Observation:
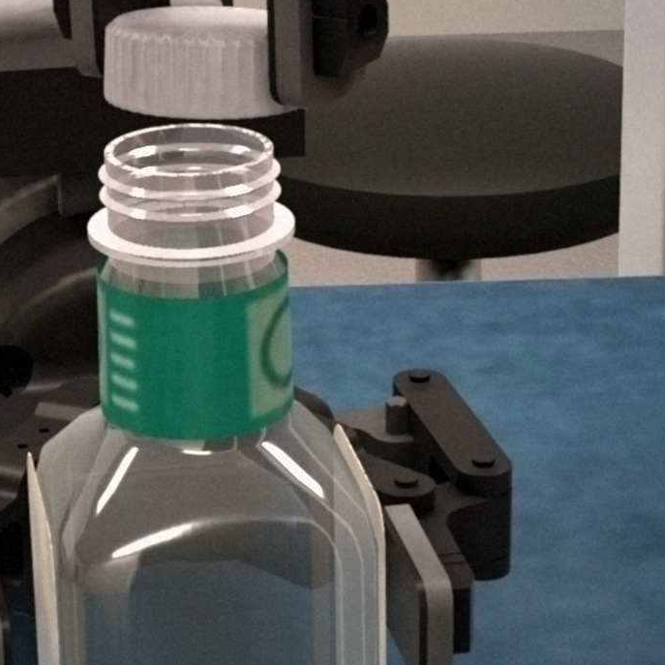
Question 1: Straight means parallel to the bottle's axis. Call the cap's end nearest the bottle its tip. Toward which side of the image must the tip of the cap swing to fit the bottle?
Right
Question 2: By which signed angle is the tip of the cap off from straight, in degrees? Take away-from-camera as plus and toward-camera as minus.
-6°
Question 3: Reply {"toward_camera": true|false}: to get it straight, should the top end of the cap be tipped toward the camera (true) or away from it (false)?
{"toward_camera": true}
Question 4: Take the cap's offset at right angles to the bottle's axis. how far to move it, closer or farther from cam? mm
closer, 4.1 mm
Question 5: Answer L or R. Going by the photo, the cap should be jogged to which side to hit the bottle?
L
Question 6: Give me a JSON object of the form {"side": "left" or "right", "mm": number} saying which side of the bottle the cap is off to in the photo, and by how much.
{"side": "right", "mm": 3.5}
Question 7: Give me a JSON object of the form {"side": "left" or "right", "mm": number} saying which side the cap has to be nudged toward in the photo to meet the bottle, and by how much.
{"side": "left", "mm": 3.5}
